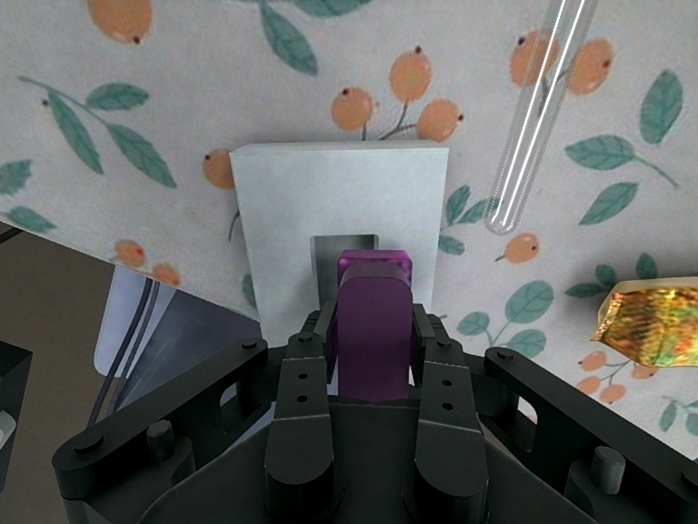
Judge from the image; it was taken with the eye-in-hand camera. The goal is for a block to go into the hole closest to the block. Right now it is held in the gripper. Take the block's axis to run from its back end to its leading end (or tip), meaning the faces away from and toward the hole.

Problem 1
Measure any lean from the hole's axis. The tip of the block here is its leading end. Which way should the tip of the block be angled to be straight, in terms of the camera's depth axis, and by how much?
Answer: Toward the camera, 13°

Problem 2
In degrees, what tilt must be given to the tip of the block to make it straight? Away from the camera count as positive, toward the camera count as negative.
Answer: -13°

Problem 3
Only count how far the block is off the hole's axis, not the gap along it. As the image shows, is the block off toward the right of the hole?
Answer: Yes

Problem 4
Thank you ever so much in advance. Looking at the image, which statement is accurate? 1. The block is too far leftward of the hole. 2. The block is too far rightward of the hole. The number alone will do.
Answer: 2

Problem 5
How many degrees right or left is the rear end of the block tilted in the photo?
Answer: 4° left.

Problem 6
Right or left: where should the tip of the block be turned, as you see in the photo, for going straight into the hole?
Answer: left

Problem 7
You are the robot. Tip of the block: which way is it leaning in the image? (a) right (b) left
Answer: a

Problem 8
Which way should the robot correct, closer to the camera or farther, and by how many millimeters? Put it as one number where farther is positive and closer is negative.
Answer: -4.0 mm

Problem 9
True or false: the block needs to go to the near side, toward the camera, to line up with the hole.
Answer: True

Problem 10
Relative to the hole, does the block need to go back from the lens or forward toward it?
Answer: Forward toward the lens, 4.0 mm.
